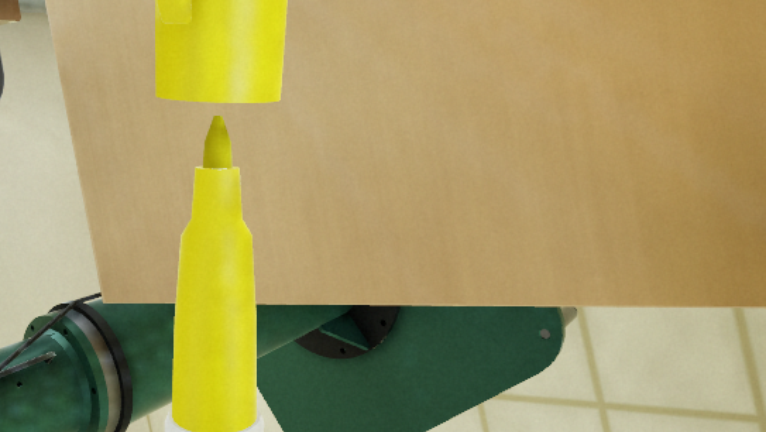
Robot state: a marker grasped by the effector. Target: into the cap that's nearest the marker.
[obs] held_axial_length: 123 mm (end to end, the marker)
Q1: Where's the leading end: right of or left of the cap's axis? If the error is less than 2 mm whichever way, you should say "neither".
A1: neither

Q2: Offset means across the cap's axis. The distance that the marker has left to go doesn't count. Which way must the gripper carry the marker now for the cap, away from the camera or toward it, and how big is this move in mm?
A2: Toward the camera, 6 mm.

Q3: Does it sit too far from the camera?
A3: Yes.

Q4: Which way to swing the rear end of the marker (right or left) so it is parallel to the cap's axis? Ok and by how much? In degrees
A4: left, 1°

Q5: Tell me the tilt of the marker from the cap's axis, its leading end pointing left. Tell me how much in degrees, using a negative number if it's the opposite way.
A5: +1

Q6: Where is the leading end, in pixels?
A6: (218, 115)

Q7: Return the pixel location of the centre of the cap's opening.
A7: (217, 97)

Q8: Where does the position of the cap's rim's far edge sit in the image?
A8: (218, 93)

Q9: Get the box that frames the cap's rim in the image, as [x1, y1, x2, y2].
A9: [163, 93, 272, 102]

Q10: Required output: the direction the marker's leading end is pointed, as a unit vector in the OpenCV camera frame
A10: [0.01, -0.99, -0.10]

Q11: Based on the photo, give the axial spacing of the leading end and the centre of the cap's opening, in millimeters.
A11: 3 mm

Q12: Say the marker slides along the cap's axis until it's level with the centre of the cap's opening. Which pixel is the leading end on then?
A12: (218, 93)
